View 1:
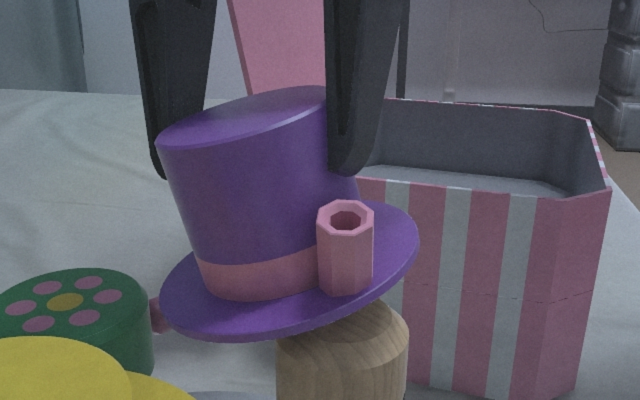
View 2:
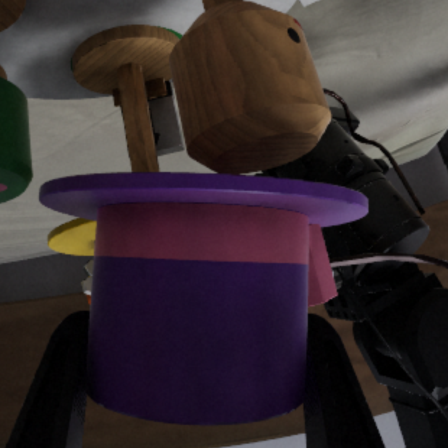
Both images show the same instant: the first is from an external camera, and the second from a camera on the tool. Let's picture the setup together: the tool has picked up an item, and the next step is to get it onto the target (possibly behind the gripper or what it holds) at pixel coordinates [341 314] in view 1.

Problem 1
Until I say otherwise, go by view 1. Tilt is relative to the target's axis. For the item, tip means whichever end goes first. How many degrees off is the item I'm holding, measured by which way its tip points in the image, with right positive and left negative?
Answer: 15°
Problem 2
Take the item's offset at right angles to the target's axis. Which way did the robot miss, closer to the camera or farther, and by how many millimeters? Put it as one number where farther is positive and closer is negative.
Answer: +10.5 mm
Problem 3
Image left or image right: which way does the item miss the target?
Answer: Image left
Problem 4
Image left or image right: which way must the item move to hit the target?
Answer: Image right
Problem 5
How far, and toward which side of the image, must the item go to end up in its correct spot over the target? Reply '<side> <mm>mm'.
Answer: right 15.0mm
